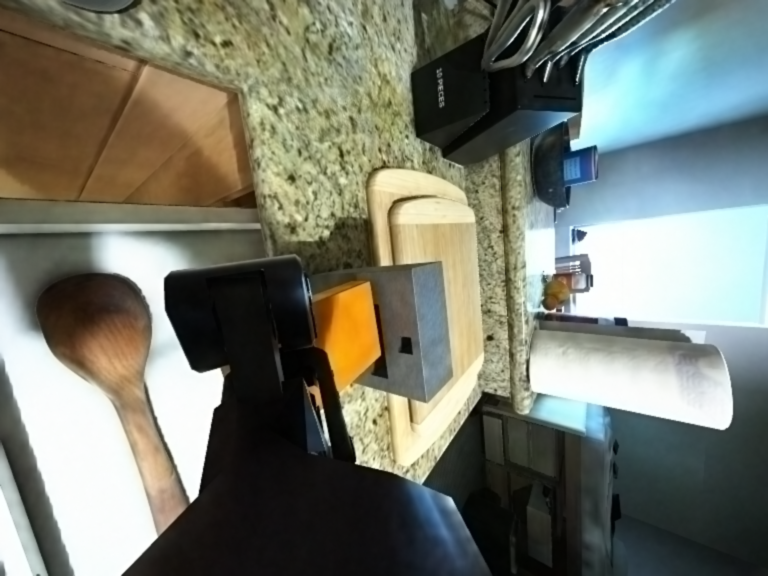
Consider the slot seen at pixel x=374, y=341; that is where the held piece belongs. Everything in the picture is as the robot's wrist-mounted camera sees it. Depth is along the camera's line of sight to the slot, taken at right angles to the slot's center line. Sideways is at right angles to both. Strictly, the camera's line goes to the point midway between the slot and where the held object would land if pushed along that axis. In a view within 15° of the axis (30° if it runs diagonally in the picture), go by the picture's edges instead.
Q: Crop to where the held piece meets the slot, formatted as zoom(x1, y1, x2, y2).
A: zoom(260, 180, 480, 400)
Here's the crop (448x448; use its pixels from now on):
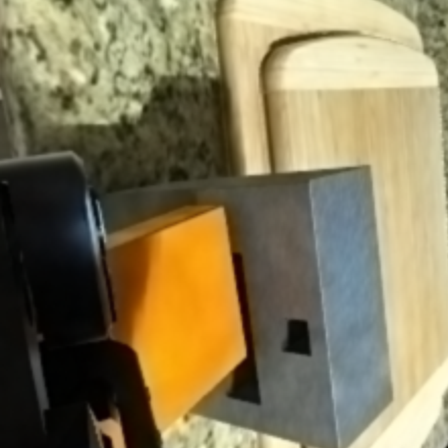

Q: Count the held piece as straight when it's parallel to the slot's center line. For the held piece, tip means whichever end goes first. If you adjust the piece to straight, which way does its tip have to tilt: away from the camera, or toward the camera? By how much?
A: Toward the camera, 5.2 degrees

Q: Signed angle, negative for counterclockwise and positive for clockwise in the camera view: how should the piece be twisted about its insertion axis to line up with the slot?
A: -2.0°

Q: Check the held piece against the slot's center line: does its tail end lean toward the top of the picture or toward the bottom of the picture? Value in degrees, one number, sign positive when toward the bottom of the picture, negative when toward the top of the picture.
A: +6.9

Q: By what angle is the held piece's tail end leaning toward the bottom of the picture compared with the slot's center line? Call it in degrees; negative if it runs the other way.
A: +6.9

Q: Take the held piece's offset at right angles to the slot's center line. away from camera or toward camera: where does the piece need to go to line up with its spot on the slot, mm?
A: away from camera, 11.4 mm

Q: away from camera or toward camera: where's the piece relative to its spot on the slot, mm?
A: toward camera, 11.4 mm

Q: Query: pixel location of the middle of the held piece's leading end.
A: [217, 281]

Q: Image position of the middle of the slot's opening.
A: [233, 328]

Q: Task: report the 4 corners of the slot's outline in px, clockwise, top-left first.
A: [205, 251], [241, 252], [261, 405], [225, 396]

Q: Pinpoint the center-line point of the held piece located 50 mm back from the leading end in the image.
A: [138, 332]

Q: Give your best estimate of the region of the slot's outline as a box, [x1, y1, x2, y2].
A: [205, 251, 261, 405]

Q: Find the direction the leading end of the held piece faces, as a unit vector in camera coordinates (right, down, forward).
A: [0.49, -0.25, 0.83]

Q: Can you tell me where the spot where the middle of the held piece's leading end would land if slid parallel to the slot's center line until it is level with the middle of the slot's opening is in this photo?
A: [230, 276]

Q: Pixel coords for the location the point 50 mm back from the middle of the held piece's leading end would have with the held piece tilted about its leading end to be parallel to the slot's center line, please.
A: [123, 320]
